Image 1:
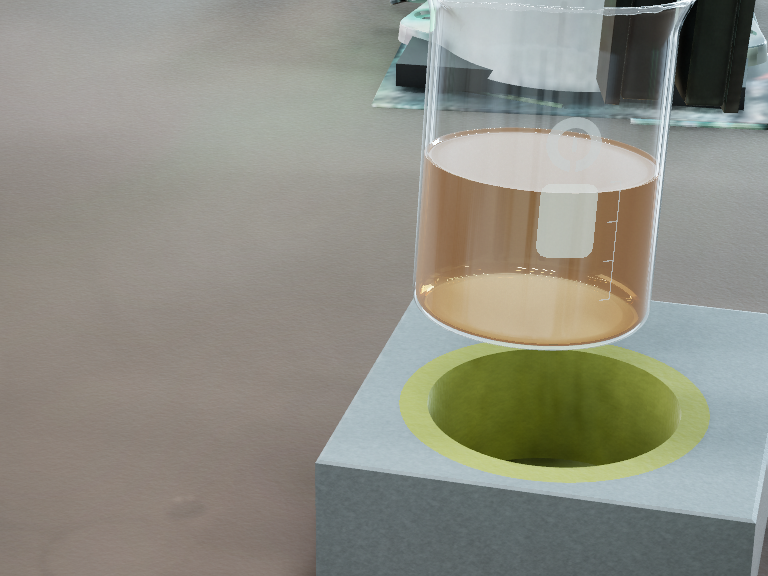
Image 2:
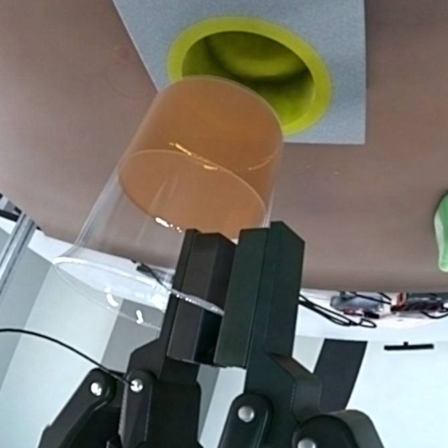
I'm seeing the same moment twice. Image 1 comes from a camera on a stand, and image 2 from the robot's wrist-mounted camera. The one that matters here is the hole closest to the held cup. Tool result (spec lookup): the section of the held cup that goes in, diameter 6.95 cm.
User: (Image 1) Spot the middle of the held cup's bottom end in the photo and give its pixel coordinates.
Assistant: (529, 312)
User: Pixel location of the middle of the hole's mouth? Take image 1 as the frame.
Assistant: (554, 404)
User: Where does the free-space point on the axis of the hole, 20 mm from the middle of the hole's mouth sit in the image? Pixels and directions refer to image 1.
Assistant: (556, 344)
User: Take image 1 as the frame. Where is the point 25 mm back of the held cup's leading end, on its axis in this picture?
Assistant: (536, 231)
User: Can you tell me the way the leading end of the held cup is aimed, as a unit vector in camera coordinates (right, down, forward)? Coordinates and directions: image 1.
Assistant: [-0.06, 0.94, 0.33]
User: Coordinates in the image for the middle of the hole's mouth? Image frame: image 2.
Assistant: (246, 85)
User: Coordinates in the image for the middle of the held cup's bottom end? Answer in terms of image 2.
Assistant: (217, 124)
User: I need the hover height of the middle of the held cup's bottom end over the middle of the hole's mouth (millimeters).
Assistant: 28.9
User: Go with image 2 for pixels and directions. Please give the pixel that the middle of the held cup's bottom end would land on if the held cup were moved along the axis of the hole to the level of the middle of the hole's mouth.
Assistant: (231, 84)
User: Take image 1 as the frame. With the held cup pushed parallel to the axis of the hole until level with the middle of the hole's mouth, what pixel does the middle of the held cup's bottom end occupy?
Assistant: (526, 399)
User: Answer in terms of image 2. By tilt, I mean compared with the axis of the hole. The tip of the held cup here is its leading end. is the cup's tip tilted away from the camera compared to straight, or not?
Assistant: yes
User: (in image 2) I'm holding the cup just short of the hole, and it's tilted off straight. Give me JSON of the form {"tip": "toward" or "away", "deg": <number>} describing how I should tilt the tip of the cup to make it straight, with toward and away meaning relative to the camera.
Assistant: {"tip": "toward", "deg": 6}
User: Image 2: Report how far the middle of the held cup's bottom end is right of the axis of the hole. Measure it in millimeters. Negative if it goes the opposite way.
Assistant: -8.1
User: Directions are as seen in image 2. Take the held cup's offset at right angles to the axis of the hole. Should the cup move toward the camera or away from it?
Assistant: toward
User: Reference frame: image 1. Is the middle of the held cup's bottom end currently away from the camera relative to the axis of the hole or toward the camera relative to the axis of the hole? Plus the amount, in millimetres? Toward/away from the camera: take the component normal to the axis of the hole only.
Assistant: 2.3 mm away
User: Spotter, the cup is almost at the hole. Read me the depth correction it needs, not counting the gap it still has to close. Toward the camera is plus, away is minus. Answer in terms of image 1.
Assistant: +2.3 mm
